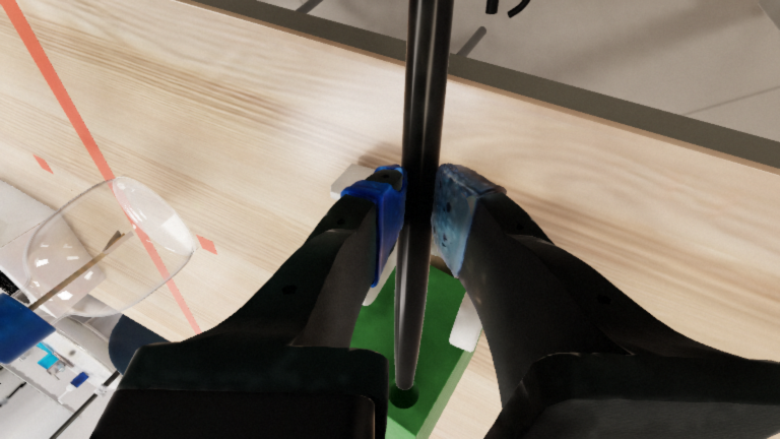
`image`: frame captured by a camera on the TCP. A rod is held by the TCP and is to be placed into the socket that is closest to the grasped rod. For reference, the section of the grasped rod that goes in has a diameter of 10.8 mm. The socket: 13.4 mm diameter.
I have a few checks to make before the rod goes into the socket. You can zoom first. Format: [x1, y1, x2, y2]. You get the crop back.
[350, 320, 460, 430]
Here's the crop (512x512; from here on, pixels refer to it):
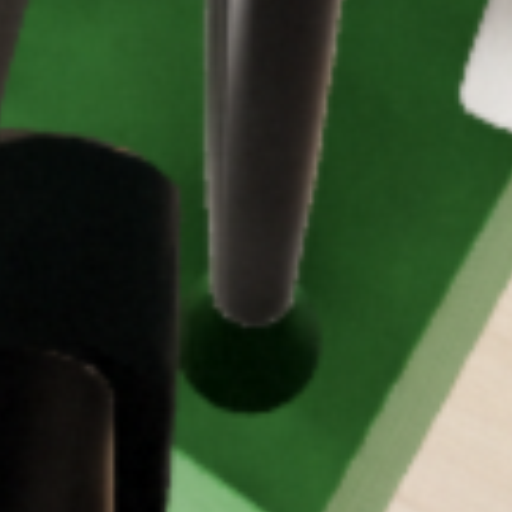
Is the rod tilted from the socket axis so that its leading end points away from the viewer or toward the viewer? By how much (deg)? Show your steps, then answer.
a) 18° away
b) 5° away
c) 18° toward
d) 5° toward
Leading end at (251, 304)
20 mm back along its center line: (263, 130)
If it were straight, that would be at (262, 199)
The difference has a component of 74.8 px away from the viewer
At about 11.8 px/mm, that's 74.8 / 11.8 = 6.3 mm
Its back end leans asin(6.3 / 20) = 18° that way, so its leading end points toward the viewer
Final answer: c
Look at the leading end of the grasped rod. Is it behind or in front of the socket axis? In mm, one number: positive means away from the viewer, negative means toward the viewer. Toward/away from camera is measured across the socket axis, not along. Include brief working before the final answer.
Leading end at (251, 304), socket at (247, 336)
Gap along the axis ≈ 7.6 mm
Pushed straight in, it lands at (247, 339)
Its miss has a component of 3.5 px toward the viewer
Scale that way ≈ 11.35 px/mm
Offset = 3.5 / 11.35 = 0.3 mm
Final answer: -0.3
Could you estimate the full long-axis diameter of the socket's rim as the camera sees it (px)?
153 px
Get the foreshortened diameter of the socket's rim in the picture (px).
146 px
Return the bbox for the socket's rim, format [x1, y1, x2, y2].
[173, 262, 321, 414]
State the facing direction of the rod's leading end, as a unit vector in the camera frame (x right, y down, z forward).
[-0.03, 0.90, 0.43]
